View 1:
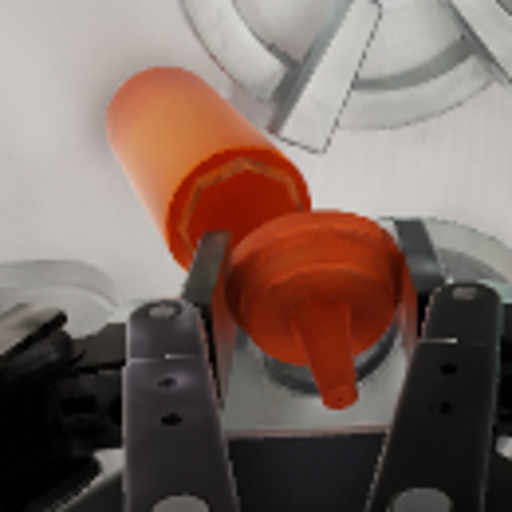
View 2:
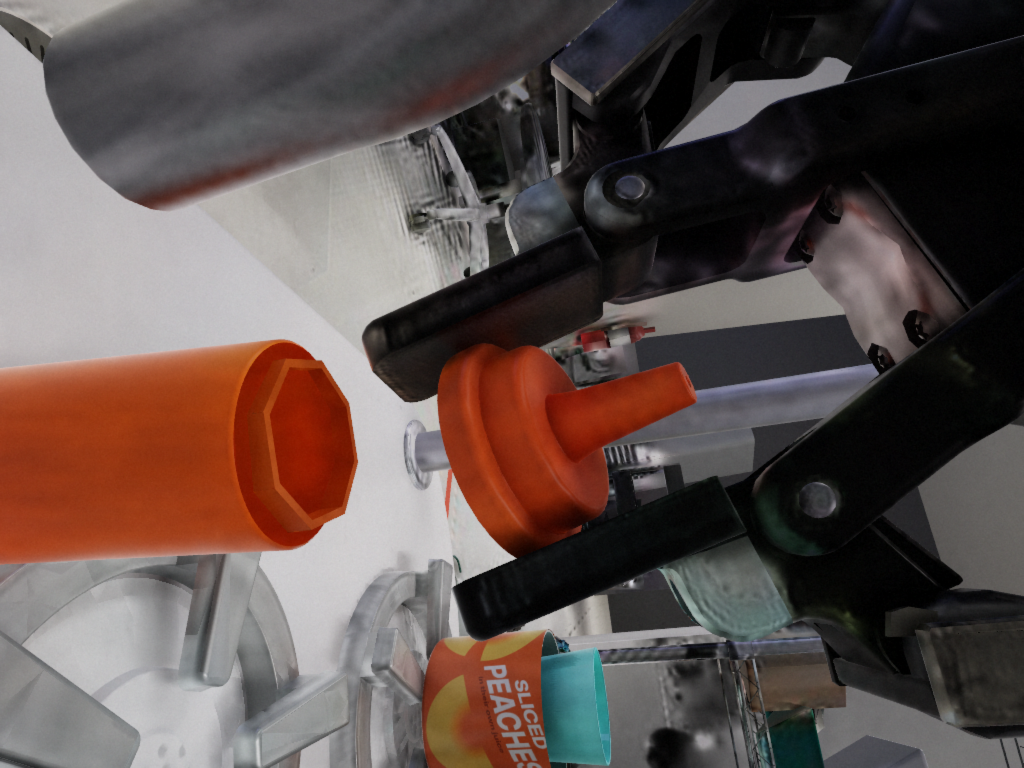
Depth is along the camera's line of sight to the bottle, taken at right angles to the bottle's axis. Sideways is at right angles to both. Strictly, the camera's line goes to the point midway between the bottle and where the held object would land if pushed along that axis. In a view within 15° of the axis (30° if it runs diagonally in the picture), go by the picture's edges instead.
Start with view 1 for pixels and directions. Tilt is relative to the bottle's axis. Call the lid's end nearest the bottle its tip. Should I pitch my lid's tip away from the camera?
Yes.

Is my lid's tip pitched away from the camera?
No.

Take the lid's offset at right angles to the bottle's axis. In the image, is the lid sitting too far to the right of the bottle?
Yes

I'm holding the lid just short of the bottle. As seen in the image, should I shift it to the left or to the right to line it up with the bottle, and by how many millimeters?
To the left, 6.6 mm

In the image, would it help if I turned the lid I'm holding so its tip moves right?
No

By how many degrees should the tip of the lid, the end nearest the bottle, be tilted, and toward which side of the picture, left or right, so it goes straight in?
18.3° to the left
